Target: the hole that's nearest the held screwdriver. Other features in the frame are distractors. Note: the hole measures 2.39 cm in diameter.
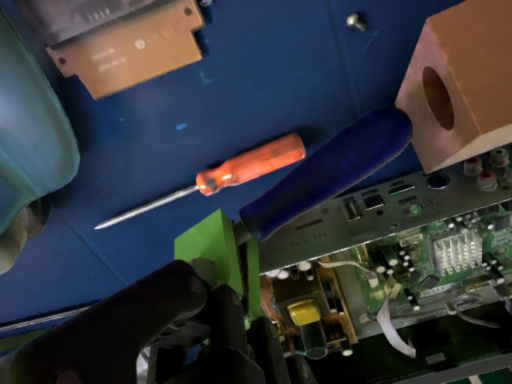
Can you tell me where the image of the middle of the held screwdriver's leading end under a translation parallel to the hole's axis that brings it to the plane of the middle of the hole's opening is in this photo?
[439, 103]
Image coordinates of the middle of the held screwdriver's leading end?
[406, 117]
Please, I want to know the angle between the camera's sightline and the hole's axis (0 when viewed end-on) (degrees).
73 degrees
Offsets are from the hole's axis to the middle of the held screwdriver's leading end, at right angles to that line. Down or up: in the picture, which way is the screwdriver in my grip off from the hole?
down
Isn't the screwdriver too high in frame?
No
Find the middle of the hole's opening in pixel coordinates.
[437, 98]
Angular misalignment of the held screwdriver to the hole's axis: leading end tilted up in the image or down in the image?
up
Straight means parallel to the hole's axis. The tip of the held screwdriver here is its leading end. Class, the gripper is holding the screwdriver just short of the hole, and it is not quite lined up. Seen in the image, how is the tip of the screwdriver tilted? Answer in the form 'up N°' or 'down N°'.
up 13°
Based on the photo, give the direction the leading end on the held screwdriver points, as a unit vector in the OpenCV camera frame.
[0.81, -0.57, -0.15]
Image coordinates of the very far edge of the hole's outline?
[428, 102]
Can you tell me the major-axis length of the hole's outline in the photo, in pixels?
69 px
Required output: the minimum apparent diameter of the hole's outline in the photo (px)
22 px
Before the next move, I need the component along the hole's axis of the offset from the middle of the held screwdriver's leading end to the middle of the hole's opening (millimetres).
12.0 mm
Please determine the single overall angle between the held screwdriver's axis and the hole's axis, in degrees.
14 degrees
